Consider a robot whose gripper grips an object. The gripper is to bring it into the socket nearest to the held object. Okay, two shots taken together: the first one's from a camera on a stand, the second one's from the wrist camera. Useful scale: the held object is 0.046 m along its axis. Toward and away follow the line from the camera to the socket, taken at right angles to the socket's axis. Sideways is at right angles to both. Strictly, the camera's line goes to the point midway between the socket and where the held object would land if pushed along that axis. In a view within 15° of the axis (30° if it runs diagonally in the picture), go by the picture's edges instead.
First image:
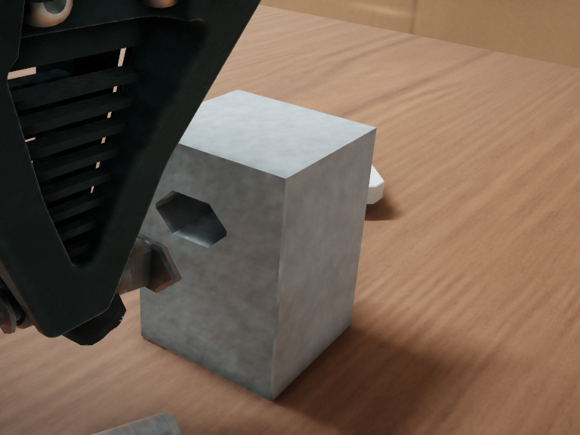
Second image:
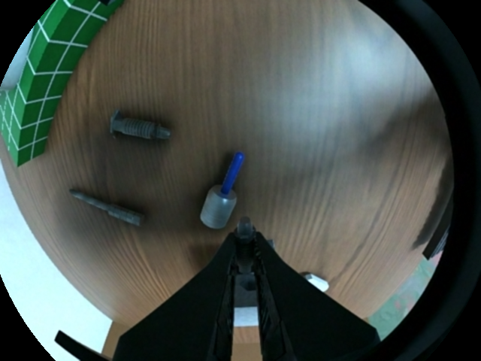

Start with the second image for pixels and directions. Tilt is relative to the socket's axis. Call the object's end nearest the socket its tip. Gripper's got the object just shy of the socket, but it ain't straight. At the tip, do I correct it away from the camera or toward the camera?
Toward
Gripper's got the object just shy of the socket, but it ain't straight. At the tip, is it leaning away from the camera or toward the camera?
Away
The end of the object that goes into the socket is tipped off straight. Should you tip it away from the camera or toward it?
toward
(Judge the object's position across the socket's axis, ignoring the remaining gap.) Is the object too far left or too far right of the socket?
left
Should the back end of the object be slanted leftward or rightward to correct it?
It should be slanted leftward.
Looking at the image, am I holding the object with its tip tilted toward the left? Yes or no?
Yes
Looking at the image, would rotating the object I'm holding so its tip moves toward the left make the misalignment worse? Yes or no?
Yes
